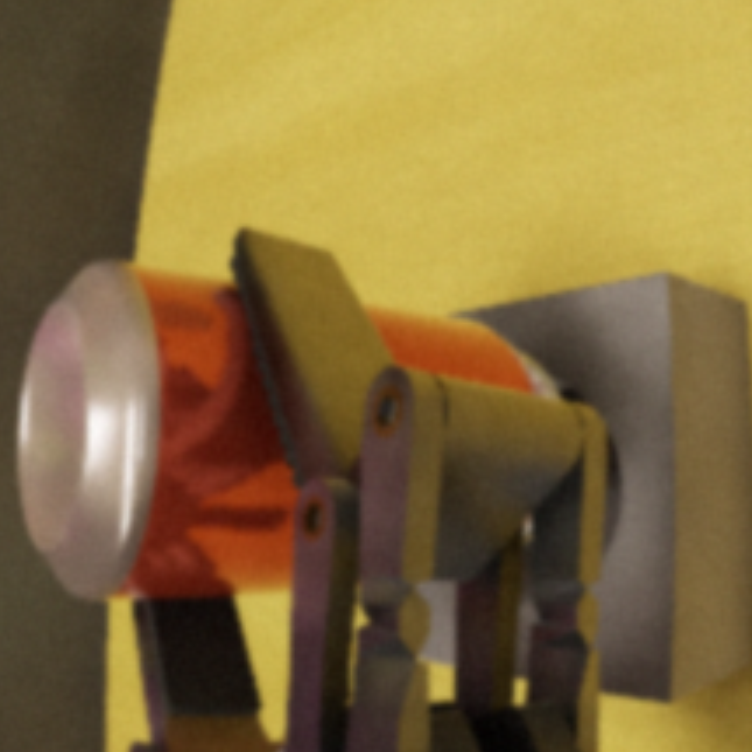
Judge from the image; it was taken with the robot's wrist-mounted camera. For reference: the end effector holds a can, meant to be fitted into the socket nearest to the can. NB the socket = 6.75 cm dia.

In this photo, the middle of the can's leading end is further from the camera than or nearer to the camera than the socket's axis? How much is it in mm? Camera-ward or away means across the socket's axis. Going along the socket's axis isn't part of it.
Nearer, 9.7 mm
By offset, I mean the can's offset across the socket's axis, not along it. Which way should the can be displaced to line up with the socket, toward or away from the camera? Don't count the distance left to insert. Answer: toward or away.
away
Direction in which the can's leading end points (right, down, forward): [0.79, 0.14, 0.60]
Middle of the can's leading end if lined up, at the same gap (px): [462, 492]
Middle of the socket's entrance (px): [523, 491]
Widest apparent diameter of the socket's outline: 230 px
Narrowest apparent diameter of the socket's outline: 181 px
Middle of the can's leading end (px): [491, 449]
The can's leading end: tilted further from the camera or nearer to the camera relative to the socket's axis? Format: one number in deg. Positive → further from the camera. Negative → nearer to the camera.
-3.7
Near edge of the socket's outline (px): [621, 492]
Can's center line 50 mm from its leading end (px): [332, 443]
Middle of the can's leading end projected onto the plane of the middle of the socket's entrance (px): [550, 451]
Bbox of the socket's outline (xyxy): [439, 376, 621, 606]
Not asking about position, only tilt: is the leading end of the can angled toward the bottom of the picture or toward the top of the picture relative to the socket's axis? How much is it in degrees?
Up, 0.5°
